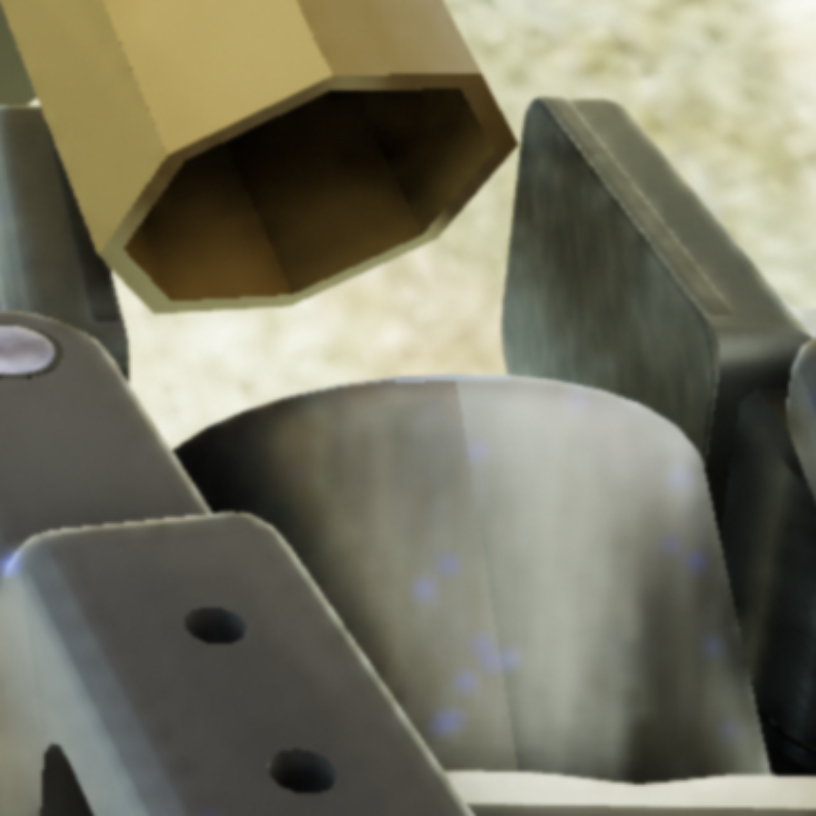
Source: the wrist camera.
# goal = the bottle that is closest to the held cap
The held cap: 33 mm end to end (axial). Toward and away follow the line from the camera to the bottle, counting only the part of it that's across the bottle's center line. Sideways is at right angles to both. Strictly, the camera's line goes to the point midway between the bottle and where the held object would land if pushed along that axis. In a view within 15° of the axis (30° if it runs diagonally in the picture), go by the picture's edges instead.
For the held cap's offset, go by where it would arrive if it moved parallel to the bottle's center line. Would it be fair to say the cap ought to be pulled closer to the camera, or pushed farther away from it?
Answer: pulled
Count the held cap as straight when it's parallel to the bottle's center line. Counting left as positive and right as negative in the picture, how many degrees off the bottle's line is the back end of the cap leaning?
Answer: 15°
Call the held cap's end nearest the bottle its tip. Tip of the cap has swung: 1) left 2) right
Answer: 2
